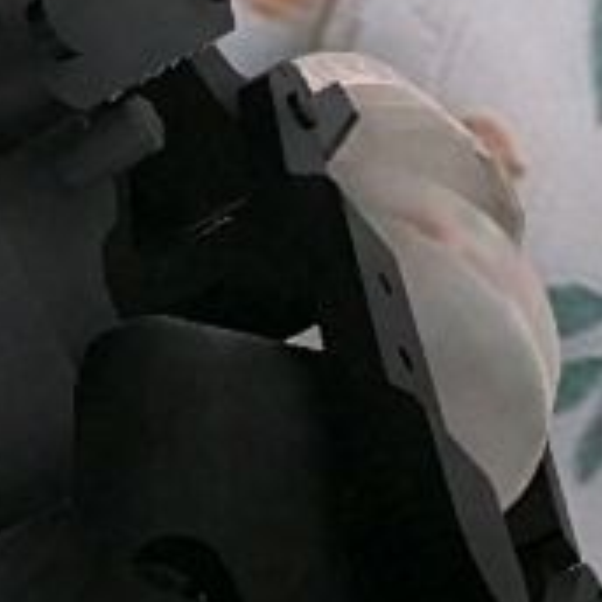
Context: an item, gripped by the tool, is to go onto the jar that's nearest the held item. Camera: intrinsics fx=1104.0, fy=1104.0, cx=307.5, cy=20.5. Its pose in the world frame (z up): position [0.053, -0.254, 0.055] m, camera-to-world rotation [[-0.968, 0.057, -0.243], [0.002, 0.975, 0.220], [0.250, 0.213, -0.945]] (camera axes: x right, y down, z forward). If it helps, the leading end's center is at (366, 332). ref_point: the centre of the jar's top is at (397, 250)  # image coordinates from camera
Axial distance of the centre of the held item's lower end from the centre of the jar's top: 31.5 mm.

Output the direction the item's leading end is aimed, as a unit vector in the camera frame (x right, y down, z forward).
[0.30, -0.32, 0.90]

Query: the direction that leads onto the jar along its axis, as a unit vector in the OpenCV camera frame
[-0.25, -0.21, 0.94]

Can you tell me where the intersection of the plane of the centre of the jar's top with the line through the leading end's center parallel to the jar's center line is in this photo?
(311, 244)

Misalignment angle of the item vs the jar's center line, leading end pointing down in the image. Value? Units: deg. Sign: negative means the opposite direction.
-6

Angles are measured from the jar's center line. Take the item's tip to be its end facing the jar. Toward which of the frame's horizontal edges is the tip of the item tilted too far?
Toward the top edge

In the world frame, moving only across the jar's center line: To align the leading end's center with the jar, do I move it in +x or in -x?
-x

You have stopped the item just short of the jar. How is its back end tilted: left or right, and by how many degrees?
Left, 32°

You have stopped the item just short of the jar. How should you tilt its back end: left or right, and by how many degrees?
Right, 32°

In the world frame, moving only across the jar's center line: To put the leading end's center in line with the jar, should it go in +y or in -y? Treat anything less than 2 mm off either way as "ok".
+y

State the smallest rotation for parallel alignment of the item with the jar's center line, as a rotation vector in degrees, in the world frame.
[7, -32, 0]

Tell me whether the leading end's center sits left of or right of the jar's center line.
Left

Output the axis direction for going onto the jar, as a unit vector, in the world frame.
[0.00, 0.00, -1.00]

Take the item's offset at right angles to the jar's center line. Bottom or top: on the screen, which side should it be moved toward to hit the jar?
bottom
